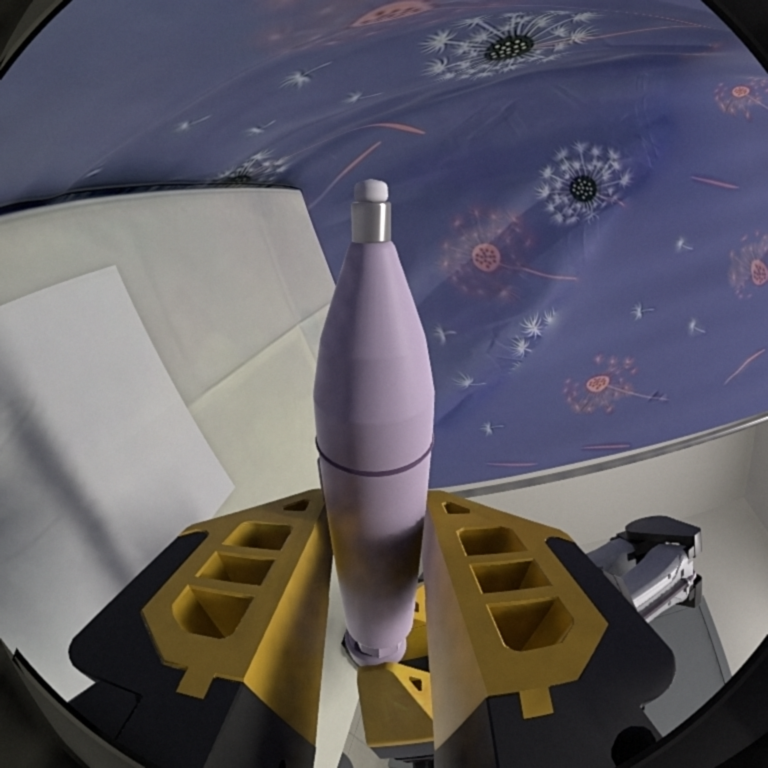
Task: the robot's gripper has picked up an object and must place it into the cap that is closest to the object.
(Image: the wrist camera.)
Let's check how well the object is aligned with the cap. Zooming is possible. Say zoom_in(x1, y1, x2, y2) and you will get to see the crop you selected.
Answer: zoom_in(290, 540, 460, 710)
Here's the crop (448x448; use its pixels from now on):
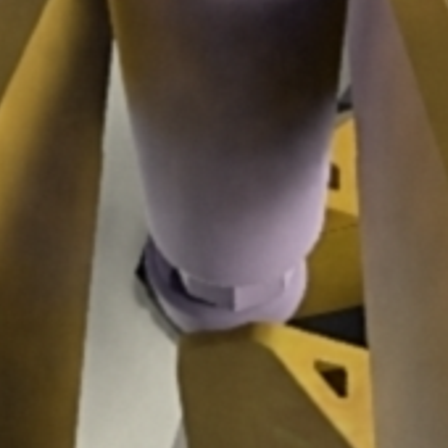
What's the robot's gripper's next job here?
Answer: Swing the object's tail end 5° left and 3° away from the camera, pivoting on its leading end. Shift the object 1.6 mm left and 2.8 mm away from the camera. Then guide it straight in.
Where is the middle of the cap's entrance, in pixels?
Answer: (221,247)
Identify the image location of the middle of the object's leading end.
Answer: (236,255)
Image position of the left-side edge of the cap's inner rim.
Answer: (155,263)
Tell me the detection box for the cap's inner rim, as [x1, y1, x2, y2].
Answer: [154, 191, 289, 305]
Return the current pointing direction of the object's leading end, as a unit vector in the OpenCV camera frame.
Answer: [0.00, 0.88, 0.48]
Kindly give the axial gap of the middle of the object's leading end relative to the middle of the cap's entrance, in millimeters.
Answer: 1.8 mm
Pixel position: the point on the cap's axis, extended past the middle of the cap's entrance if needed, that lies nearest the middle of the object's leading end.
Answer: (219,241)
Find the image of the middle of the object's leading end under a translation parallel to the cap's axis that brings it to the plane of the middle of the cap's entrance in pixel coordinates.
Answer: (238,261)
